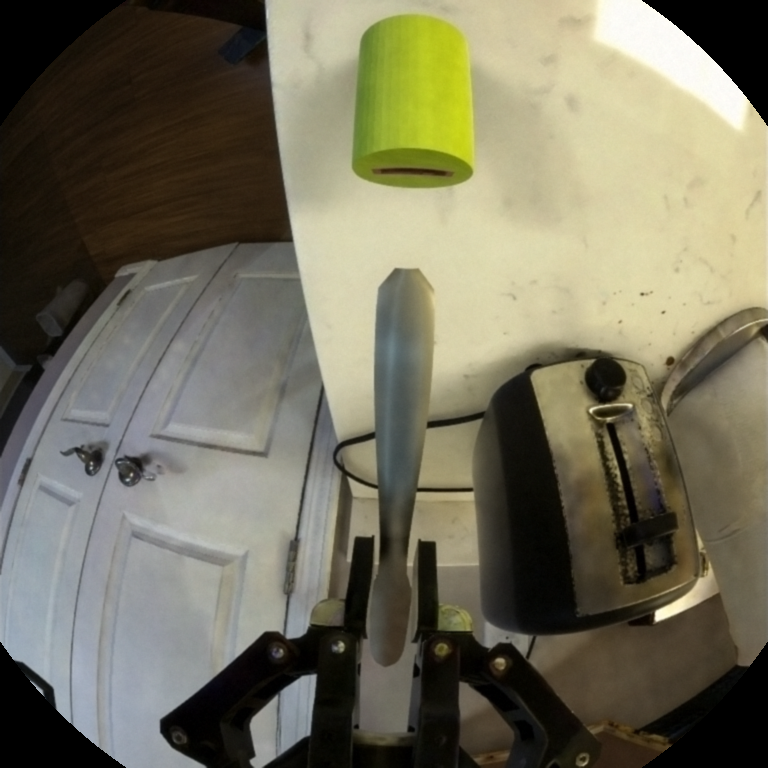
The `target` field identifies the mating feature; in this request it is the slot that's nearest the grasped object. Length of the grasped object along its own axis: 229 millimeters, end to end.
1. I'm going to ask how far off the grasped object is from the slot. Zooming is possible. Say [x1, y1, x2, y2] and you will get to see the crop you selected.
[230, 80, 580, 430]
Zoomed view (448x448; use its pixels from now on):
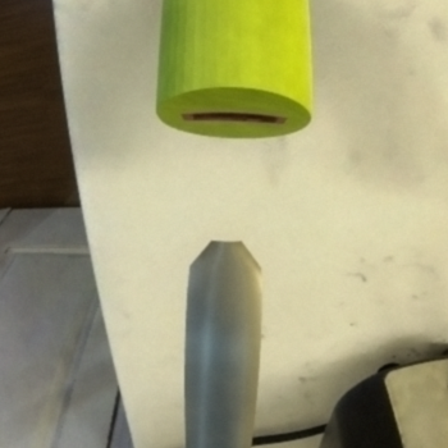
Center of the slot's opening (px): (234, 116)
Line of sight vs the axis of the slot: 69°
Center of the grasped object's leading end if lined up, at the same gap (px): (230, 240)
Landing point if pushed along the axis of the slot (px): (230, 120)
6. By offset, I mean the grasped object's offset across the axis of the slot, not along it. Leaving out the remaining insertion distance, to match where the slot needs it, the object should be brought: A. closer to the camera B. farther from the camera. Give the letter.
A
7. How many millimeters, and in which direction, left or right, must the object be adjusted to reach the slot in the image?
1 mm, right
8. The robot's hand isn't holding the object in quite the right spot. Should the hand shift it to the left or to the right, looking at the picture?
It should shift it to the right.
